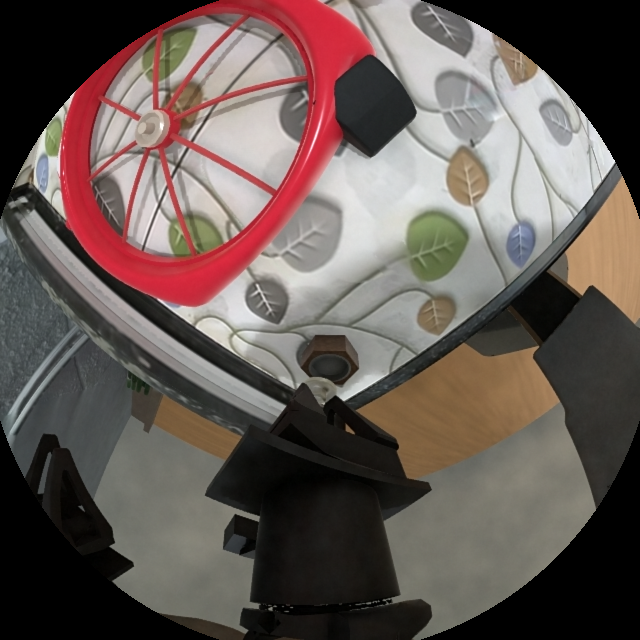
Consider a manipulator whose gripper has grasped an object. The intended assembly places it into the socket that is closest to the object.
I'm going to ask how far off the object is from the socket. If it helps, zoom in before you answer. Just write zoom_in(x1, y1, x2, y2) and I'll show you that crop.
zoom_in(270, 340, 370, 440)
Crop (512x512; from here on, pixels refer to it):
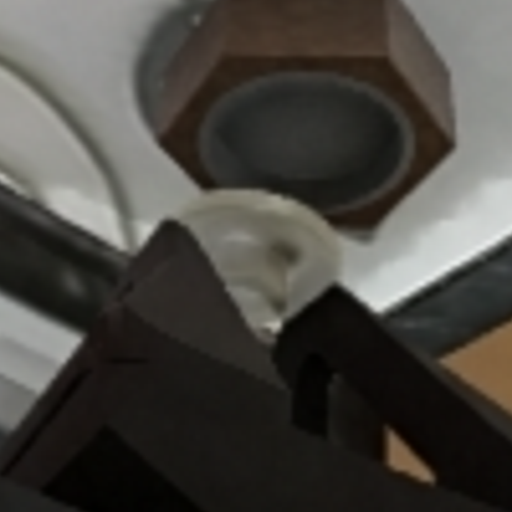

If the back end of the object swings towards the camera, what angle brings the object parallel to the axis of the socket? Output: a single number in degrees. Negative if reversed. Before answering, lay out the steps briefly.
If it were straight, the object would be seen about 53° from end-on
It's seen about 50° from end-on
Its back end leans 53 - 50 = 3° nearer to the camera, so its leading end points further from the camera
Answer: -3

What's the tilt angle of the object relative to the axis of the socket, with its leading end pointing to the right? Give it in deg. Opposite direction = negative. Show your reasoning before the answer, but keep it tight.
Leading end at x=251, y=248
10 mm back along its center line: x=242, y=296
If it were straight, that would be at x=248, y=299
The difference has a component of 5.6 px to the left
At about 6.45 px/mm, that's 5.6 / 6.45 = 0.9 mm
Its back end leans asin(0.9 / 10) = 5° that way, so its leading end points to the right
Answer: 5

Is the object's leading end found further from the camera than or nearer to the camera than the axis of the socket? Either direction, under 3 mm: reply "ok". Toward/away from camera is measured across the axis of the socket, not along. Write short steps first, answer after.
Leading end at x=251, y=248, socket at x=306, y=148
Gap along the axis ≈ 11.8 mm
Pushed straight in, it lands at x=255, y=193
Its miss has a component of 46.8 px further from the camera
Scale that way ≈ 3.95 px/mm
Offset = 46.8 / 3.95 = 11.8 mm
Answer: Further

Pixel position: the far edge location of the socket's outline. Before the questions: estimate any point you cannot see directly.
x=301, y=209

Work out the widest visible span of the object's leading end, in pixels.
186 px

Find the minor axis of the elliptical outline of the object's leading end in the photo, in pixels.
117 px

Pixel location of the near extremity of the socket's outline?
x=310, y=80

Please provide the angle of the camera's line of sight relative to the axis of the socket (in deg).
48 degrees

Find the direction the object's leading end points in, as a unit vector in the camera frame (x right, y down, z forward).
[0.14, -0.54, 0.83]

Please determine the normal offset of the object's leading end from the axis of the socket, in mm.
14.3 mm
